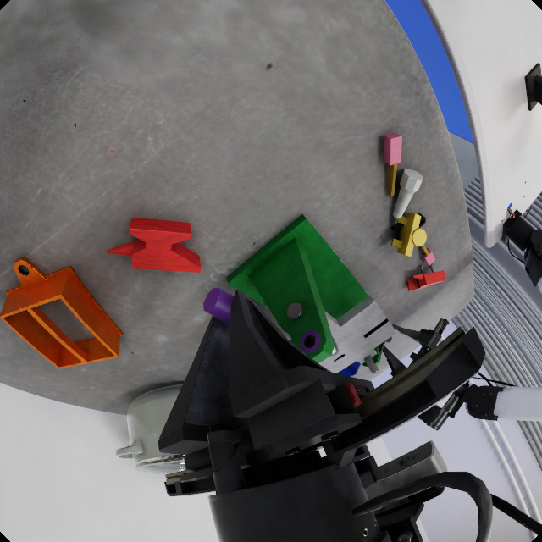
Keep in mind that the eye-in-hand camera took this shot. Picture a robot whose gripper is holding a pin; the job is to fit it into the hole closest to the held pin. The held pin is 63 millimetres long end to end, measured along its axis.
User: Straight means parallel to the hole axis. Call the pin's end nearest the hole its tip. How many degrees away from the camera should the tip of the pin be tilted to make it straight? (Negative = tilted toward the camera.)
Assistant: 8°

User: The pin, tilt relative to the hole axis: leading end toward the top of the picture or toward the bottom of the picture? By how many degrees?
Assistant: down, 2°

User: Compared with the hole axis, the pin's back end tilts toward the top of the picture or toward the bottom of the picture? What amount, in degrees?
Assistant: up, 2°

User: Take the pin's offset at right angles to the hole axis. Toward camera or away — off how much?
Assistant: 2.7 mm toward the camera.

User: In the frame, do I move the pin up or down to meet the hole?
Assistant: up

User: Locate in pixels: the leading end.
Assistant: [288, 340]

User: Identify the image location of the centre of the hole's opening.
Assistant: [310, 341]

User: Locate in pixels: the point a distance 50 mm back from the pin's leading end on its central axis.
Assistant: [229, 309]

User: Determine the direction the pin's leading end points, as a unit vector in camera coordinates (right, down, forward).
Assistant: [0.68, 0.49, 0.55]

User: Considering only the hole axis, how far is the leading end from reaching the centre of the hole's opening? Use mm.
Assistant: 29.6 mm

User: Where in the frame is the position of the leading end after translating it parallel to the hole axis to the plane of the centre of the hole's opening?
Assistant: [309, 349]

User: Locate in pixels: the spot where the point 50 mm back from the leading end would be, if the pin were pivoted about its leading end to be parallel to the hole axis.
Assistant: [235, 316]
